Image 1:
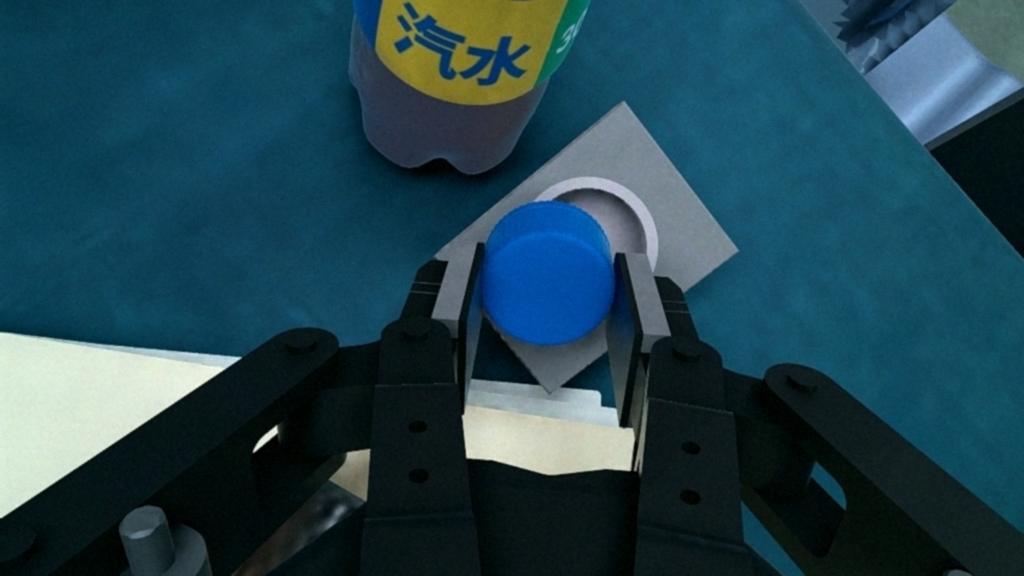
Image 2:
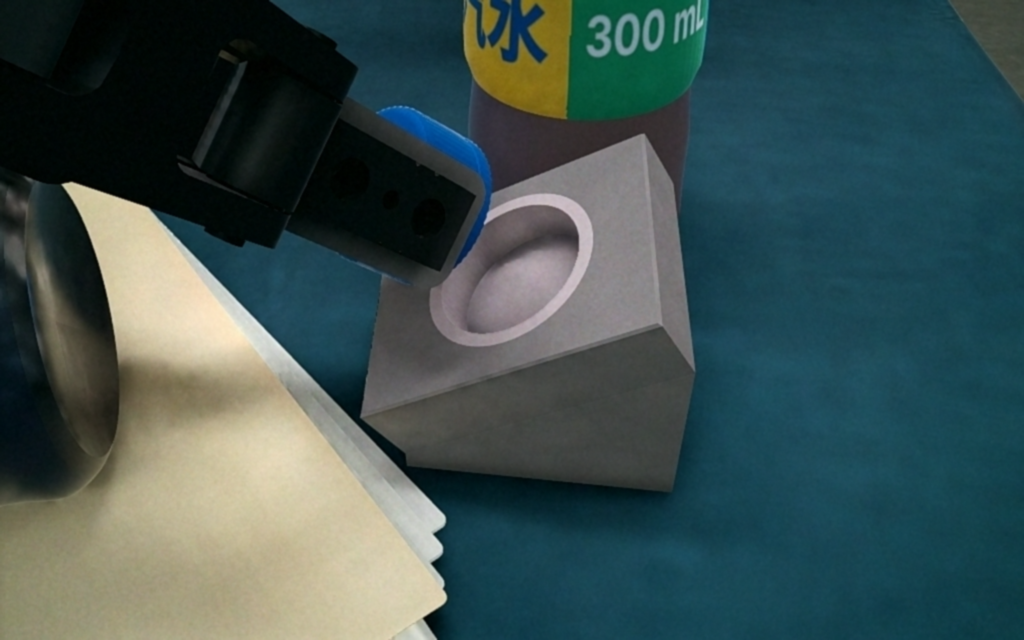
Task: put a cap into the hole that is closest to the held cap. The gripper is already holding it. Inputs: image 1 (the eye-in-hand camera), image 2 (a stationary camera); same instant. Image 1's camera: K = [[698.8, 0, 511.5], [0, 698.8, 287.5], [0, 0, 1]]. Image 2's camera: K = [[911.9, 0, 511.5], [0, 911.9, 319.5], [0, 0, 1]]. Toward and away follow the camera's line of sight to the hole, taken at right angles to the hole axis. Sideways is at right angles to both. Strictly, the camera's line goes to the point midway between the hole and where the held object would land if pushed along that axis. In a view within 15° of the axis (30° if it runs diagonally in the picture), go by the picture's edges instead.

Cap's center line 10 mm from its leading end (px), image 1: [547, 278]
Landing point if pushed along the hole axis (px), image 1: [546, 250]
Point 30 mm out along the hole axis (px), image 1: [595, 266]
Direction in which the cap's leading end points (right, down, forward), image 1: [0.04, -0.50, 0.87]
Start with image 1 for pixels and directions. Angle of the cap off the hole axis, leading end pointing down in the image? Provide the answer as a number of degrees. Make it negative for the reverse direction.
-19
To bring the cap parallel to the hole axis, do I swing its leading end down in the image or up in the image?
Down
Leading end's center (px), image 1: [547, 258]
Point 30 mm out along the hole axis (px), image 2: [424, 167]
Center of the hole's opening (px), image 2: [508, 266]
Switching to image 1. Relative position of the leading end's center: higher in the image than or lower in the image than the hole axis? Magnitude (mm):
0 mm
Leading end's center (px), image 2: [434, 211]
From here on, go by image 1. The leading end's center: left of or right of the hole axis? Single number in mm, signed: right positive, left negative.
-10
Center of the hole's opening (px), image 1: [586, 248]
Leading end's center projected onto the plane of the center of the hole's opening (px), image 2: [474, 256]
